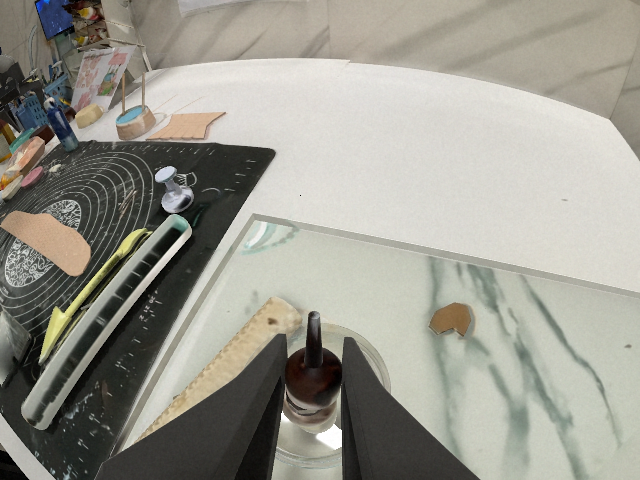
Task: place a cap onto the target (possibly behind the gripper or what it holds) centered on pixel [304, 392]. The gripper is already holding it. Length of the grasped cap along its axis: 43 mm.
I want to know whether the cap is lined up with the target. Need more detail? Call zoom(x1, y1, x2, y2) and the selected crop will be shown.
zoom(230, 310, 370, 450)
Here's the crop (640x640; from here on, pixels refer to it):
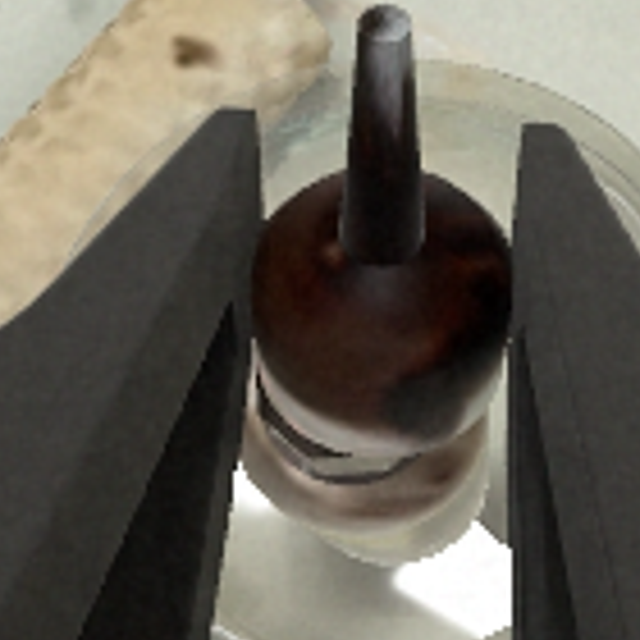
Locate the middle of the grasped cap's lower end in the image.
(380, 358)
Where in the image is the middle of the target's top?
(340, 377)
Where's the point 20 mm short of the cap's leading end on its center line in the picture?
(381, 226)
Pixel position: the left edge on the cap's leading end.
(258, 353)
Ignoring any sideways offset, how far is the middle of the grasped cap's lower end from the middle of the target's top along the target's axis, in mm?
Hard to tell when looking along the axis: roughly 0 to 13 mm. A side view would settle it.
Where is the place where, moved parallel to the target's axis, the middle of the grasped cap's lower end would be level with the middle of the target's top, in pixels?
(386, 374)
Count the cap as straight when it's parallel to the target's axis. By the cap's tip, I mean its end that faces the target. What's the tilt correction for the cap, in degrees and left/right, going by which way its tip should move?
4° right
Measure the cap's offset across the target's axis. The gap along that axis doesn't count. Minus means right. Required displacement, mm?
4.1 mm
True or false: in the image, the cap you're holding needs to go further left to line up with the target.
True
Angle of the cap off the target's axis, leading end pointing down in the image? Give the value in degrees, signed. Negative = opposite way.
+17
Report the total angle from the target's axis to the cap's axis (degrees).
18
